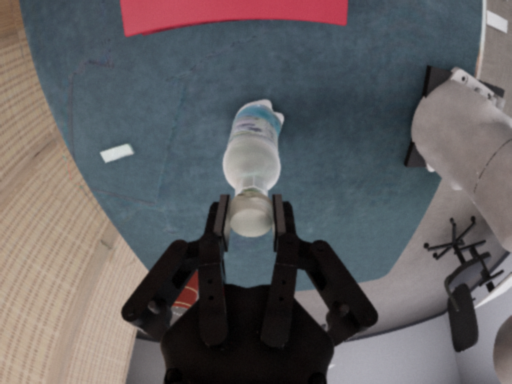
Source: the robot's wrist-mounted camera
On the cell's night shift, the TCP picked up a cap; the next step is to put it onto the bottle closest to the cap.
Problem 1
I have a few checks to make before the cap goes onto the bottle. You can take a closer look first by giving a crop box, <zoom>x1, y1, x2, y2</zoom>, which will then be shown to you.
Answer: <zoom>220, 160, 320, 260</zoom>
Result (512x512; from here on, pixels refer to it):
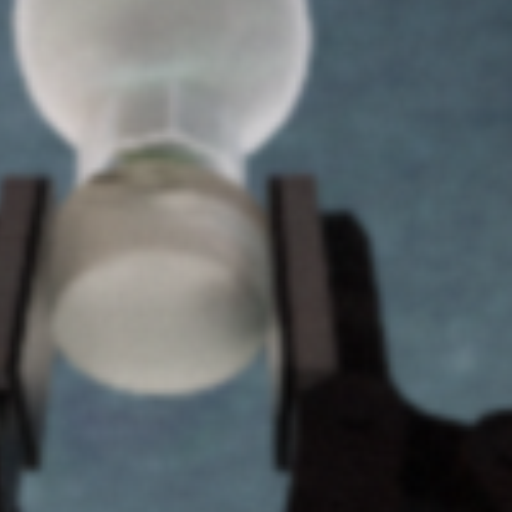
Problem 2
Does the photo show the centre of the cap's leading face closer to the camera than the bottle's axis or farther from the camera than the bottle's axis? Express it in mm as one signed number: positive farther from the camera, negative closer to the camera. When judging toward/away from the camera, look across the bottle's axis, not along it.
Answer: -1.9
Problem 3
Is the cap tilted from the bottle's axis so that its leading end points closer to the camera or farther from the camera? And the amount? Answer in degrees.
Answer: Closer, 1 deg
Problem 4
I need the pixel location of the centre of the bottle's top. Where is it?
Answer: [162, 196]
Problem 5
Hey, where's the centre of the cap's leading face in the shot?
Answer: [161, 241]
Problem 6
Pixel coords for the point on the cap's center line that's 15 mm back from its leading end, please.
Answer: [157, 319]
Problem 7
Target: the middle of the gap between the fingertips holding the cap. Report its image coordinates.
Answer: [160, 250]
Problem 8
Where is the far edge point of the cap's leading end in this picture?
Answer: [158, 312]
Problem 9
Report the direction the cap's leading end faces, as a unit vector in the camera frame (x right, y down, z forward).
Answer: [0.02, -0.66, 0.75]
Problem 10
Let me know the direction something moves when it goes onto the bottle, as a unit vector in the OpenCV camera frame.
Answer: [0.01, -0.66, 0.75]
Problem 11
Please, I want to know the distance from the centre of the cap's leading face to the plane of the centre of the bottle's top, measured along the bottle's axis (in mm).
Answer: 11.8 mm
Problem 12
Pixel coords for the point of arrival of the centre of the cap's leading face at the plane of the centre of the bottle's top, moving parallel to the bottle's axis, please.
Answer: [163, 187]
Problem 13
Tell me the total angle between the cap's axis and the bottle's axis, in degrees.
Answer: 1 deg
